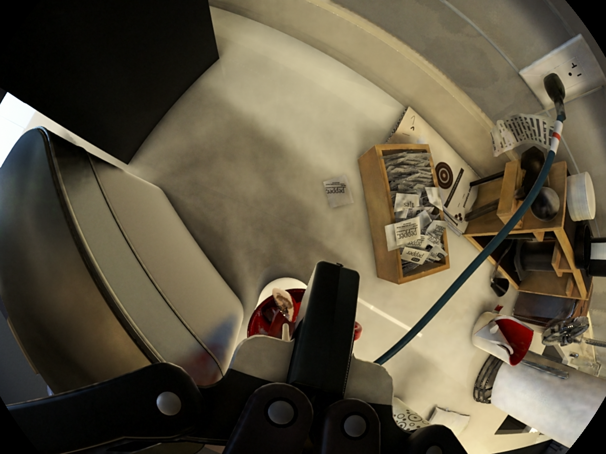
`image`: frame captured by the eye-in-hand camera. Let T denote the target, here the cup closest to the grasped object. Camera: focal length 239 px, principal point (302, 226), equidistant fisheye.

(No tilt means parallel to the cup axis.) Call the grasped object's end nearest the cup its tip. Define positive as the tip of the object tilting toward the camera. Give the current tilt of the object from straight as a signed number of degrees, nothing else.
-9
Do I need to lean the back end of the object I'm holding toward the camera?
No.
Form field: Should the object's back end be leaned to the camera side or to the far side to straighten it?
The back end should be leaned 9° to the far side.
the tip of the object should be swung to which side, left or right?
left
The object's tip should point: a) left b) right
a
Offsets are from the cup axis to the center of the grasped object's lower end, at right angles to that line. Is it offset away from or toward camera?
Toward
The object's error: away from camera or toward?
Toward the camera.
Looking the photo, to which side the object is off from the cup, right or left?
Left
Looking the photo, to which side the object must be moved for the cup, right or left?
Right
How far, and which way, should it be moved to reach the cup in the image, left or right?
7.3 mm right
